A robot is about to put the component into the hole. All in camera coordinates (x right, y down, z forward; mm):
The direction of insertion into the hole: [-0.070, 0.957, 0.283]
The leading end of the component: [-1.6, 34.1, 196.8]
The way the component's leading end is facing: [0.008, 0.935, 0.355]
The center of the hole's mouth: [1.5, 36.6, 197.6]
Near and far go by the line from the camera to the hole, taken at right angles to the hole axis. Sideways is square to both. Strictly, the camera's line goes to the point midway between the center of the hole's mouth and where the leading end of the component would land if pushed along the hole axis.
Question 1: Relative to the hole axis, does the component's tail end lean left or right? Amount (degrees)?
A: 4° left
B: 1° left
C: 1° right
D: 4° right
A

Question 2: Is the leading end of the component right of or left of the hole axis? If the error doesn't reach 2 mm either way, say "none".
left

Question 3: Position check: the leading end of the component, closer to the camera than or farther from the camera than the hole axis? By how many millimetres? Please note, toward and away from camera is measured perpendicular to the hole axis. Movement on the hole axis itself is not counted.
closer, 0.2 mm

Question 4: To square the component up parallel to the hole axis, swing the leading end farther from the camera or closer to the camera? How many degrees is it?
closer, 4°
